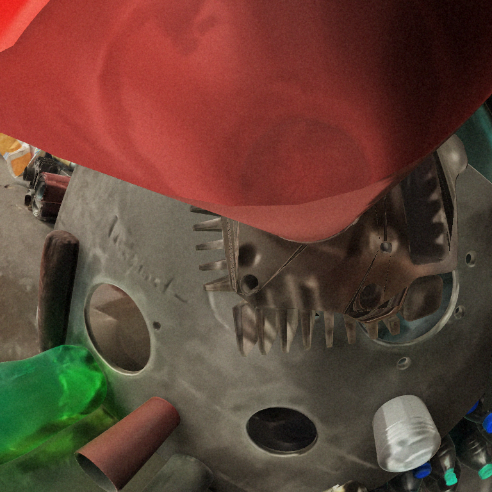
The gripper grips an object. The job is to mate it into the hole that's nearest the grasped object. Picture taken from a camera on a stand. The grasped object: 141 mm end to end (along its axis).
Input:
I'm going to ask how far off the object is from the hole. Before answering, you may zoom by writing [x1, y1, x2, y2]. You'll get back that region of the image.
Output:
[140, 20, 440, 320]
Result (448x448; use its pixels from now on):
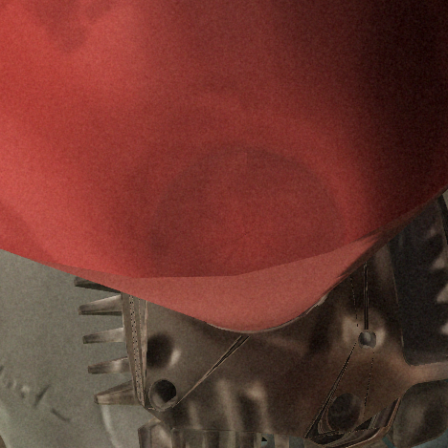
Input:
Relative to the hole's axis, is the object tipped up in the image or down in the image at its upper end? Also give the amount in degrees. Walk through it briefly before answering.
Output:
Lower end at (244, 234)
50 mm back along its center line: (217, 116)
If it were straight, that would be at (207, 141)
The difference has a component of 23.9 px up in the image
At about 7.18 px/mm, that's 23.9 / 7.18 = 3.3 mm
Its upper end leans asin(3.3 / 50) = 4° that way, so its lower end points down in the image
Answer: up, 4°
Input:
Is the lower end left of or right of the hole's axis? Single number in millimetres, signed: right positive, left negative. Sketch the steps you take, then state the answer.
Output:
Lower end at (244, 234), hole at (246, 236)
Gap along the axis ≈ 2.5 mm
Pushed straight in, it lands at (245, 236)
Its miss has a component of 1.0 px left
Scale that way ≈ 4.03 px/mm
Offset = 1.0 / 4.03 = 0.2 mm
Answer: -0.2
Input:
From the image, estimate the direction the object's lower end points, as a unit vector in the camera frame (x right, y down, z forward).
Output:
[0.28, 0.03, 0.96]
